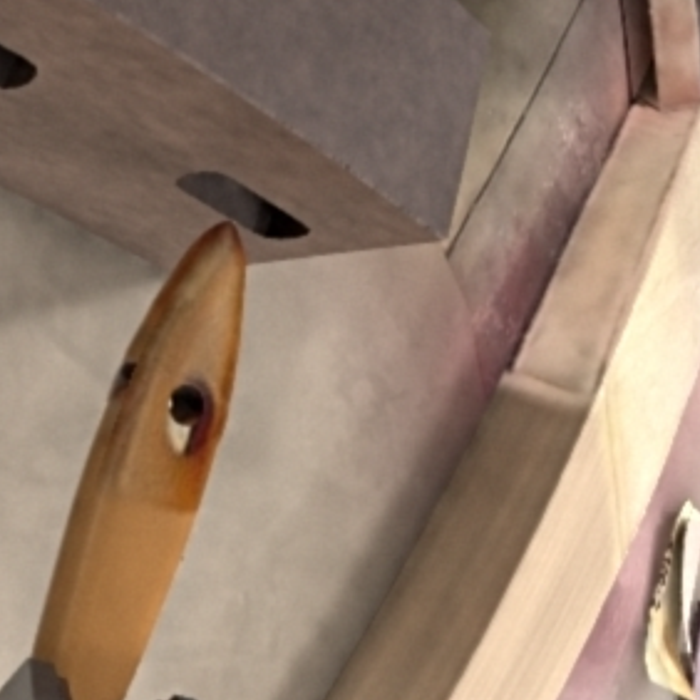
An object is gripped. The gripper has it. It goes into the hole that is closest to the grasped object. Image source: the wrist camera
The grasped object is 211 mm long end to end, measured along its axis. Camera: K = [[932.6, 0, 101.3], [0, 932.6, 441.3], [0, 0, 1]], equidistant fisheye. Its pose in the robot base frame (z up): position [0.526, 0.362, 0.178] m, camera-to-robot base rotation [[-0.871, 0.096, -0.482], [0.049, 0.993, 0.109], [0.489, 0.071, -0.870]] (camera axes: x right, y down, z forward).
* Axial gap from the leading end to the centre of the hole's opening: 6 mm
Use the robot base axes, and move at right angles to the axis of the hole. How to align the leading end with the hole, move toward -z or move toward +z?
-z
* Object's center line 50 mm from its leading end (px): (133,513)
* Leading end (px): (227,222)
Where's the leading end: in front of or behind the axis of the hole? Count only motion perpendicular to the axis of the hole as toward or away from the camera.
In front
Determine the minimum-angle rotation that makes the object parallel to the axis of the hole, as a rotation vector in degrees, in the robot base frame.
[0, 0, 0]
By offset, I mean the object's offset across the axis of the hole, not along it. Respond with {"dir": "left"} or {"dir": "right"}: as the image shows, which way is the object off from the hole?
{"dir": "left"}
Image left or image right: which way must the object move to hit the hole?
Image right
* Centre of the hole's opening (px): (243,207)
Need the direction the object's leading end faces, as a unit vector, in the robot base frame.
[-0.41, -0.91, 0.00]
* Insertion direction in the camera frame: [0.32, -0.94, 0.10]
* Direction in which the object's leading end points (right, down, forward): [0.32, -0.94, 0.10]
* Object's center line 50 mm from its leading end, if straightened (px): (133,513)
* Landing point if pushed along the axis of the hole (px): (238,189)
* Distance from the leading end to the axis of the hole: 7 mm
